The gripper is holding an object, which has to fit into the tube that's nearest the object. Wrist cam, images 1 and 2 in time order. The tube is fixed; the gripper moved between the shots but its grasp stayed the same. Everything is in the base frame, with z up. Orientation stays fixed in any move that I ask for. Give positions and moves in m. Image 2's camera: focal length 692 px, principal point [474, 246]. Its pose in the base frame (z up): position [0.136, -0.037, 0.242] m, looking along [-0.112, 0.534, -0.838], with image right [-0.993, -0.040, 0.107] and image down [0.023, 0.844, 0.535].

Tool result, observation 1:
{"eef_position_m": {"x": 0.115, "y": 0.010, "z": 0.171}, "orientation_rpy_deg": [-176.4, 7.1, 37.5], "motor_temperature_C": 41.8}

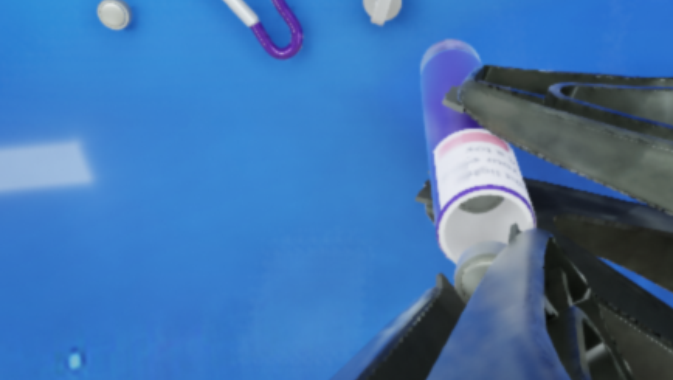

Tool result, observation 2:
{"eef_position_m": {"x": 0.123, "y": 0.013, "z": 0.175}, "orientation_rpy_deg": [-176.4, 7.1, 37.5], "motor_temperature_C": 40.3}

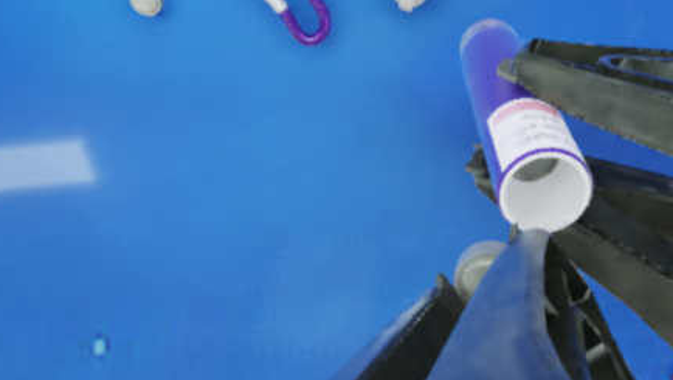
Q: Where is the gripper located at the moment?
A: {"x": 0.123, "y": 0.013, "z": 0.175}
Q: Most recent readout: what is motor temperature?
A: 40.3 C
